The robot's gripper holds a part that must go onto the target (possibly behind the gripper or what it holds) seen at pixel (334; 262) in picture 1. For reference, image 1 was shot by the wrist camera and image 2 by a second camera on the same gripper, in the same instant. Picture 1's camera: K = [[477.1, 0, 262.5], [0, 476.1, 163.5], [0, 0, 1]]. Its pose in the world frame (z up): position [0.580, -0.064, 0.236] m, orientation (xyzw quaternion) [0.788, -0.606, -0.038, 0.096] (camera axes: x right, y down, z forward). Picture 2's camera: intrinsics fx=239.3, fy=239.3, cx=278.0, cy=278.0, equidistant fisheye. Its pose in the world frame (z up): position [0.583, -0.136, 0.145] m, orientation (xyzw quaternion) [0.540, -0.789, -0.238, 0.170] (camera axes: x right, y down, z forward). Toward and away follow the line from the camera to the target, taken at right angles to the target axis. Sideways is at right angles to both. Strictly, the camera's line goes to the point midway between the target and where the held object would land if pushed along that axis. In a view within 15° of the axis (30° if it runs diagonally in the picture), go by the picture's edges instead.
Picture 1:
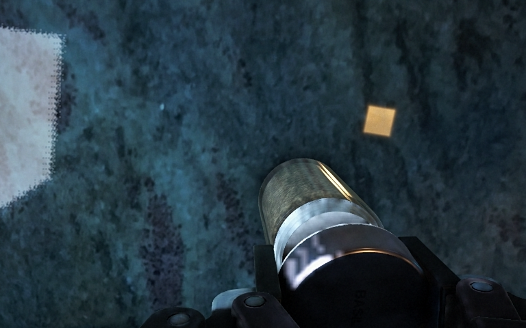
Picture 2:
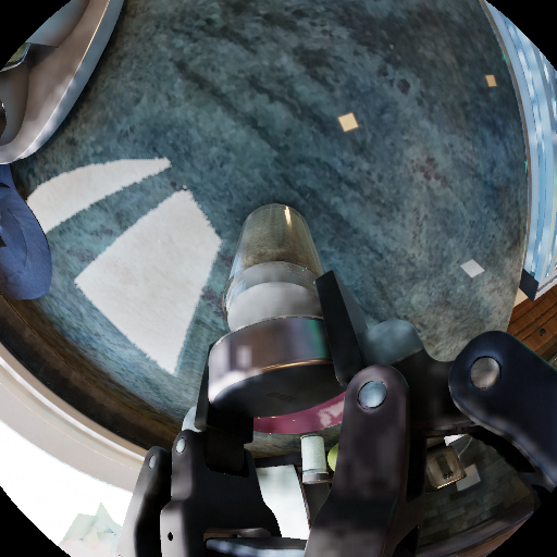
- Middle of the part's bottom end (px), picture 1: (344, 282)
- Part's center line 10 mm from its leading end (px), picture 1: (353, 303)
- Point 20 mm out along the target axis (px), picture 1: (348, 289)
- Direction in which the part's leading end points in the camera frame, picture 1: [-0.10, -0.41, 0.90]
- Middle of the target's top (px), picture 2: (277, 324)
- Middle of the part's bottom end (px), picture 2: (278, 356)
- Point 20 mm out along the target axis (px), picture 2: (277, 370)
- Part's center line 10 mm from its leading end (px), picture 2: (284, 384)
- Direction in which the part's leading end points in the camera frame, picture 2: [-0.18, -0.67, 0.72]
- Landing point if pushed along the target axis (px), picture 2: (278, 325)
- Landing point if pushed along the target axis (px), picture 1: (335, 264)

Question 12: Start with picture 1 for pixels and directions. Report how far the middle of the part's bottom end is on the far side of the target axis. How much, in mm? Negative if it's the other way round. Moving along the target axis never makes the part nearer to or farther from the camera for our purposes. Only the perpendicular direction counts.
1

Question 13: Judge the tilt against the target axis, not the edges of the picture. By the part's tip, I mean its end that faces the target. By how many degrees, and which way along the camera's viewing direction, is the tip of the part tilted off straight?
13° toward the camera

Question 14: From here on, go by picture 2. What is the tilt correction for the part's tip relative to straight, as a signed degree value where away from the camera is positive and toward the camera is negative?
+9°

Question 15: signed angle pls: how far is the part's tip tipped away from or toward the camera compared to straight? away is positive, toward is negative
-9°
